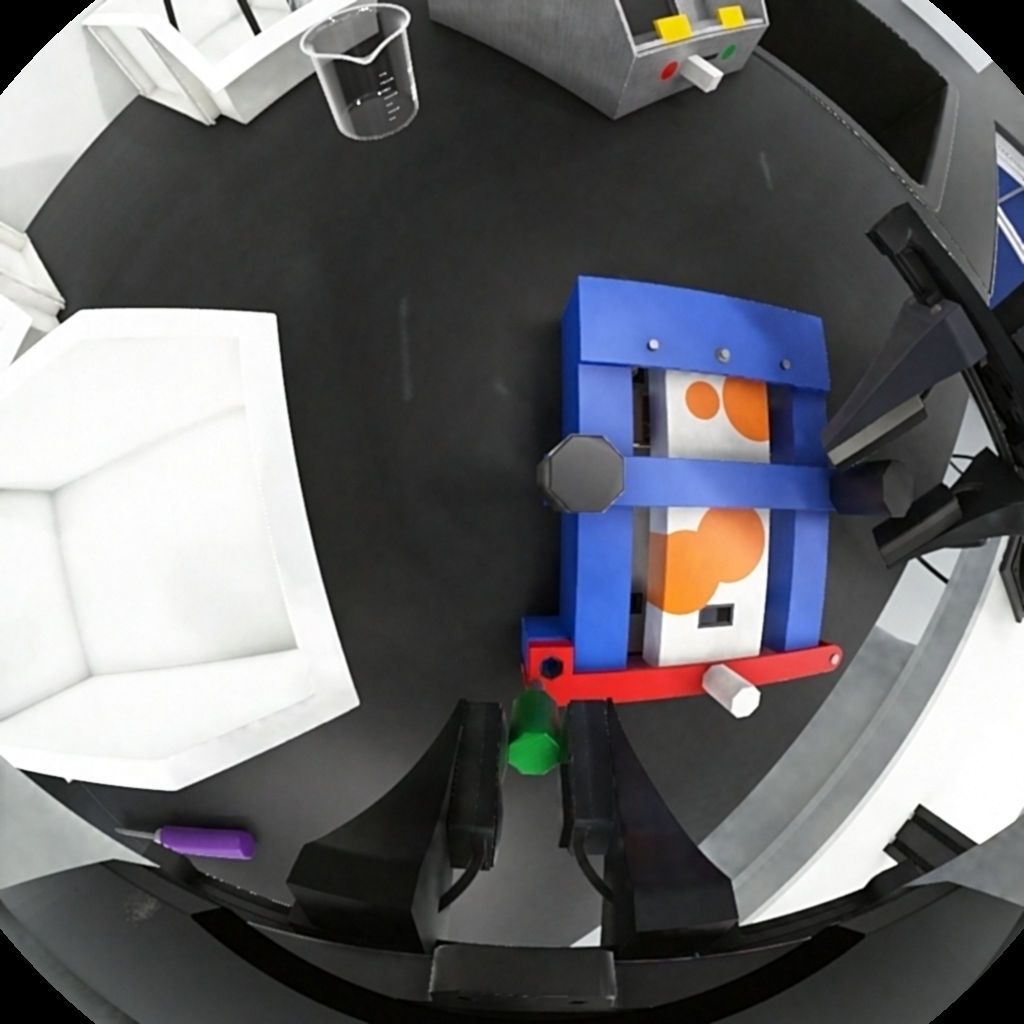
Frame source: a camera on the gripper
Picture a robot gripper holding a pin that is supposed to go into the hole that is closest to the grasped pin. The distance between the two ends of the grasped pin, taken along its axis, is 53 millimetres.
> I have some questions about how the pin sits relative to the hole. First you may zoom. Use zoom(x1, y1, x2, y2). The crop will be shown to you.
zoom(490, 640, 590, 740)
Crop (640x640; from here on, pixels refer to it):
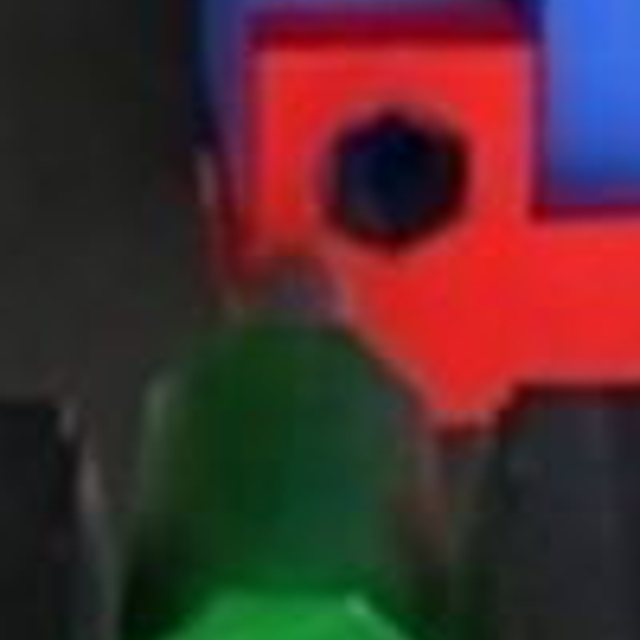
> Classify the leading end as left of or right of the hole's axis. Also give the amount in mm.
6.9 mm left
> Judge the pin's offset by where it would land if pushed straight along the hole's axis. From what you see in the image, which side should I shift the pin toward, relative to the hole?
The right
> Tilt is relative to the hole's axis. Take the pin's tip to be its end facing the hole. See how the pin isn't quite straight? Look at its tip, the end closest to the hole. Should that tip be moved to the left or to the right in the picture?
Left
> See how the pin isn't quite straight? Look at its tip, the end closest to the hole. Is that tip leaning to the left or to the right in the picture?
Right
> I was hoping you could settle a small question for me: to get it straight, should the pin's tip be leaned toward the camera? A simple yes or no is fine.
Yes
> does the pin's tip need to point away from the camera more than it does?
no
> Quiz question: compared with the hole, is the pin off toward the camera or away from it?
Away from it
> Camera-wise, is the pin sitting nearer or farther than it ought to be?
farther
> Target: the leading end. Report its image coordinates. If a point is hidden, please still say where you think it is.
(294, 262)
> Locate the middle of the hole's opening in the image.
(393, 178)
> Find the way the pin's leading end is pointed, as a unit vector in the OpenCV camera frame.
[0.06, -0.02, 1.00]
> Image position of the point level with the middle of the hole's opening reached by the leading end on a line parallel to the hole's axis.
(293, 259)
